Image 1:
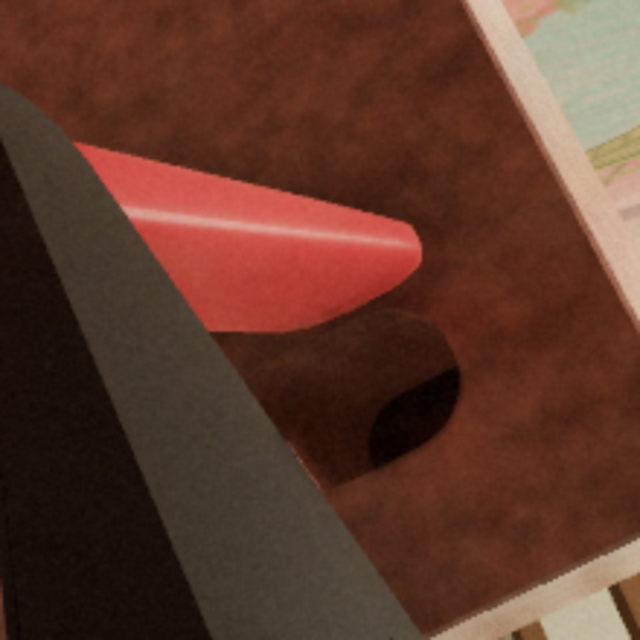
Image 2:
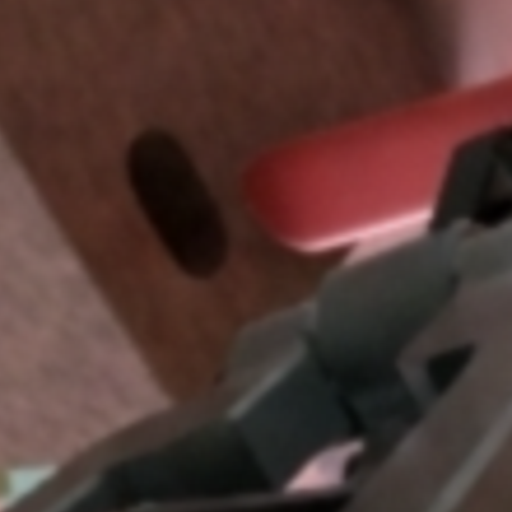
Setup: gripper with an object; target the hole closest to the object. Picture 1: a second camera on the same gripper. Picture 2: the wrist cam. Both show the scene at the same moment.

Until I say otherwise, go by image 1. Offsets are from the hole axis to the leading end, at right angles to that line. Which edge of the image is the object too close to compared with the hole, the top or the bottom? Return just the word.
top
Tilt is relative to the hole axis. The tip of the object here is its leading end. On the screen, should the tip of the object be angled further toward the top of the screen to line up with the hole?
No
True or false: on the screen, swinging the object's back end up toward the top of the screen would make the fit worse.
False
